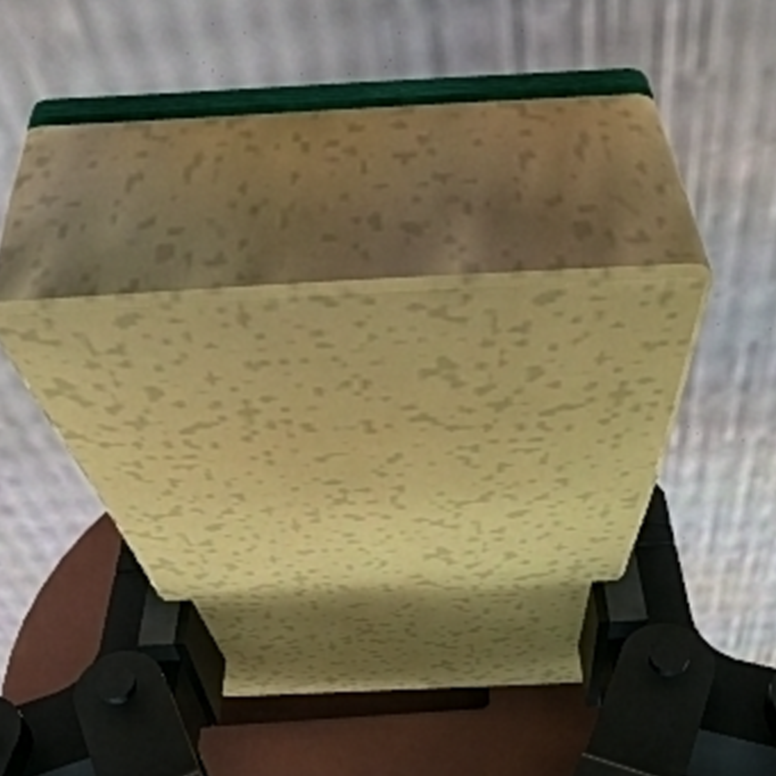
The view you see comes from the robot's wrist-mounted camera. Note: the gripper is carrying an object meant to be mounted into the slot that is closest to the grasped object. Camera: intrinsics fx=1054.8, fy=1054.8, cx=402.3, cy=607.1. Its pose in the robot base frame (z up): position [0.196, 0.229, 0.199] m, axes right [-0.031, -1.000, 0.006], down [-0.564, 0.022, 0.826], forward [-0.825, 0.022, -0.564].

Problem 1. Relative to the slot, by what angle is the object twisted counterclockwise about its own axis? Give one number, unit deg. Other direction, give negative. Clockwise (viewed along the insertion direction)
0
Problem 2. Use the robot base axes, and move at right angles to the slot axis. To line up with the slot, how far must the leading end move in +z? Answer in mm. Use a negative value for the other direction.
+2.2
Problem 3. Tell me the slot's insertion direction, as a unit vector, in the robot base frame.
[-0.99, -0.12, 0.00]
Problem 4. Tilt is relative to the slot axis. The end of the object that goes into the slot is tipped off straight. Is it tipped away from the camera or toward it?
away
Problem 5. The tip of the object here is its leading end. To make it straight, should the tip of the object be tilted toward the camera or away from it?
The tip should be tilted 9° toward the camera.
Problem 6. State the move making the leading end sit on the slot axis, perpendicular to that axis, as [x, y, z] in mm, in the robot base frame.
[-2.2, 18.4, 2.2]
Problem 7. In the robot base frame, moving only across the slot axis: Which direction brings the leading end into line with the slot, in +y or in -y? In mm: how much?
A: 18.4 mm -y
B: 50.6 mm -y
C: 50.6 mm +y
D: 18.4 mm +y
D
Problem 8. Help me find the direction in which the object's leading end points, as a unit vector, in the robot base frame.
[-0.99, -0.03, -0.15]
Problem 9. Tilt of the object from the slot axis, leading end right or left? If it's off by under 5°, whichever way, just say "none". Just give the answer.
none
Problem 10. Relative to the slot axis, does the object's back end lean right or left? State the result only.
right
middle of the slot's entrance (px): [306, 645]
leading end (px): [402, 613]
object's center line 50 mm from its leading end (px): [379, 455]
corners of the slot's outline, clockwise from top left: [144, 591], [484, 562], [491, 708], [119, 733]
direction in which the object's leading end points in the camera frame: [0.06, 0.44, 0.90]
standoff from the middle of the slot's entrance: 4.5 mm
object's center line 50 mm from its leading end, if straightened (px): [350, 416]
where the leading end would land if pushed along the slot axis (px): [406, 627]
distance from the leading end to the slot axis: 18.7 mm
